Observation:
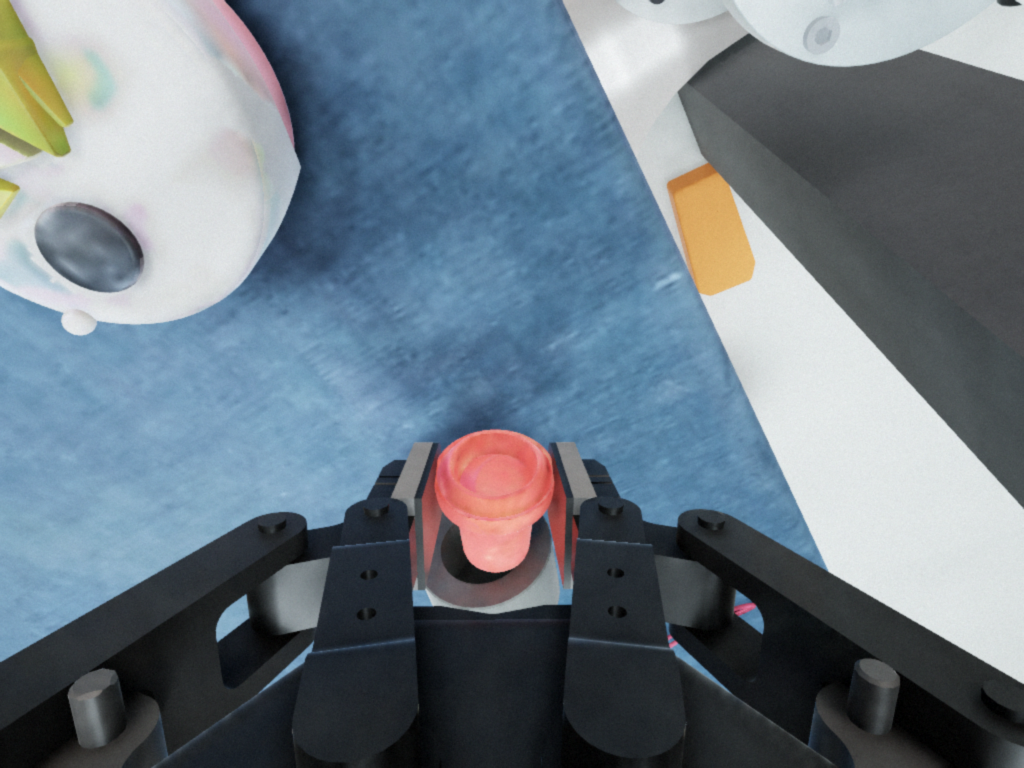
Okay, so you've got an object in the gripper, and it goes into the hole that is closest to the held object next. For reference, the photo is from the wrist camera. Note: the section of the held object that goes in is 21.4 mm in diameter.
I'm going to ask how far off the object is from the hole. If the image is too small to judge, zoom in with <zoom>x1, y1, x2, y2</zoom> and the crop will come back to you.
<zoom>390, 440, 610, 660</zoom>
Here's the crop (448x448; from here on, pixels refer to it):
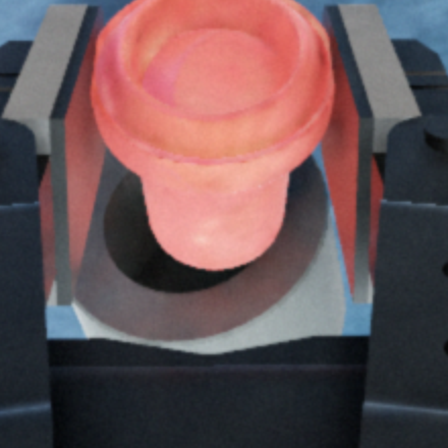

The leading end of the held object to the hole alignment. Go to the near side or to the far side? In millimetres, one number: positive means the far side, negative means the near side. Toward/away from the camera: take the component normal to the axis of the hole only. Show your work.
Leading end at (216, 217), hole at (189, 213)
Gap along the axis ≈ 3.2 mm
Pushed straight in, it lands at (220, 230)
Its miss has a component of 25.7 px to the near side
Scale that way ≈ 5.75 px/mm
Offset = 25.7 / 5.75 = 4.5 mm
Answer: 4.5

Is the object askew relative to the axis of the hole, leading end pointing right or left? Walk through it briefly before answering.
Leading end at (216, 217)
30 mm back along its center line: (213, 75)
If it were straight, that would be at (177, 78)
The difference has a component of 34.9 px right
At about 7.94 px/mm, that's 34.9 / 7.94 = 4.4 mm
Its tail end leans asin(4.4 / 30) = 8° that way, so its leading end points left
Answer: Left
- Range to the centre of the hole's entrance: 17.8 cm
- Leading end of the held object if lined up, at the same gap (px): (185, 200)
